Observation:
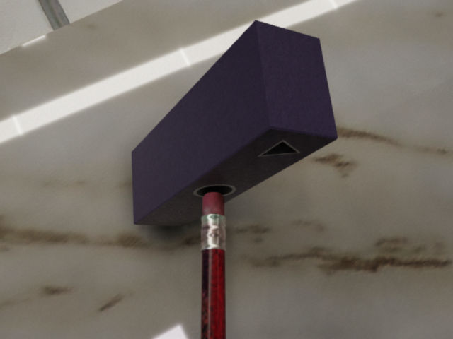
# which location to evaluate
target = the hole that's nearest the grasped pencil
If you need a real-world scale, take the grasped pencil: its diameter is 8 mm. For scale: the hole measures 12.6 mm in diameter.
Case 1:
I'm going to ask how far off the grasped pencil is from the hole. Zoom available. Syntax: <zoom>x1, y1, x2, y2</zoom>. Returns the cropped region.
<zoom>130, 120, 300, 290</zoom>
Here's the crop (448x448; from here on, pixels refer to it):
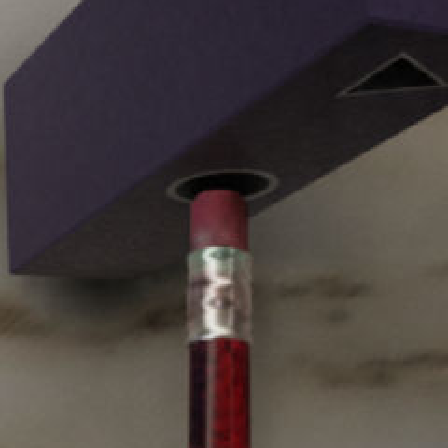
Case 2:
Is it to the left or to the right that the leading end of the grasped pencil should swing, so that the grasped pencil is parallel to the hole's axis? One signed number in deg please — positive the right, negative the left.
-5
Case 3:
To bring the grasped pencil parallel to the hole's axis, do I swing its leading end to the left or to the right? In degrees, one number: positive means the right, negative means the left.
-5
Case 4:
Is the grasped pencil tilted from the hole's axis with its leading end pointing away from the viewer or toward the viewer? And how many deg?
Away, 5 deg
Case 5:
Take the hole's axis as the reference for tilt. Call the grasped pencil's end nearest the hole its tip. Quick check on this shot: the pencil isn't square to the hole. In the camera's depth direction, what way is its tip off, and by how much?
Away from the camera, 5°
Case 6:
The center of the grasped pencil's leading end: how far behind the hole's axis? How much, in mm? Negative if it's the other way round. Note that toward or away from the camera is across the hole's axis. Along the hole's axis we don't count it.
-8
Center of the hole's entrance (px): (222, 187)
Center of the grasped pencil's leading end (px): (219, 197)
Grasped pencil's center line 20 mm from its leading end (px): (219, 351)
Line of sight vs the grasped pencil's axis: 69 deg
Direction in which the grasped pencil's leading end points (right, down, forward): [-0.01, -0.91, 0.41]
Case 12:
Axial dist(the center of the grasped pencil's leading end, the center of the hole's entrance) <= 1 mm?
No
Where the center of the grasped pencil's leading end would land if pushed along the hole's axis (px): (217, 169)
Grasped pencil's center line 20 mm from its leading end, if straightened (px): (233, 354)
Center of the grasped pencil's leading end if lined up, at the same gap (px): (225, 214)
